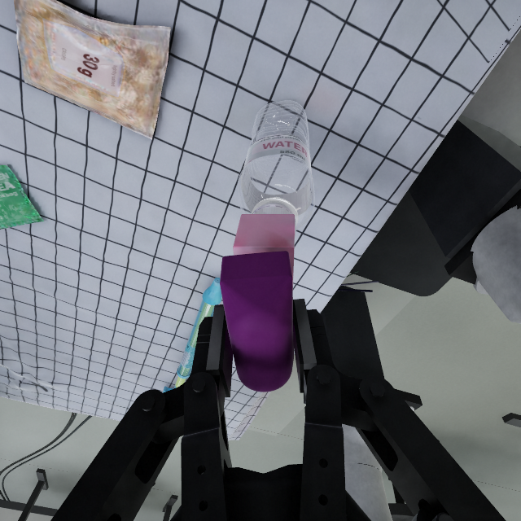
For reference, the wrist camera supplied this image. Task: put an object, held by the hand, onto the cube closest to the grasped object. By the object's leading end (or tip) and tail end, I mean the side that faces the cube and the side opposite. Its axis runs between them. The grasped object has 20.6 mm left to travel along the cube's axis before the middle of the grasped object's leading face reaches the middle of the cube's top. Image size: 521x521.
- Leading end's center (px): (260, 298)
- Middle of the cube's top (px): (264, 272)
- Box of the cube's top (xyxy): [231, 246, 294, 294]
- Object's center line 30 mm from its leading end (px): (261, 347)
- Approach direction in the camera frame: [0.08, -0.64, 0.76]
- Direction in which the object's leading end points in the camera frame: [-0.02, -0.65, 0.76]
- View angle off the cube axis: 42°
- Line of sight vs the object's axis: 47°
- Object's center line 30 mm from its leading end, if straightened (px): (254, 347)
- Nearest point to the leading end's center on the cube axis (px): (261, 298)
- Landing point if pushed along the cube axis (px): (262, 272)

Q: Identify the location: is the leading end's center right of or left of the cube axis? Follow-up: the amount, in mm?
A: Left, 0.6 mm

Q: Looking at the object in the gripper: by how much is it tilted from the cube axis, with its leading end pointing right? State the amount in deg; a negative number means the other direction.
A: -6

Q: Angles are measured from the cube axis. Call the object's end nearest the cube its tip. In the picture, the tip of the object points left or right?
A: left

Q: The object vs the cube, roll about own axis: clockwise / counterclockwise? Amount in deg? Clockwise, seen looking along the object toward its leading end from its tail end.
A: Counterclockwise, 2°

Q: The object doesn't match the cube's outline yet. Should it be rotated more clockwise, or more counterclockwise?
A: It should be rotated more clockwise.

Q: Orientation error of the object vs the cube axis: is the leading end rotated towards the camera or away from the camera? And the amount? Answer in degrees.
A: 0°
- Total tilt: 6°
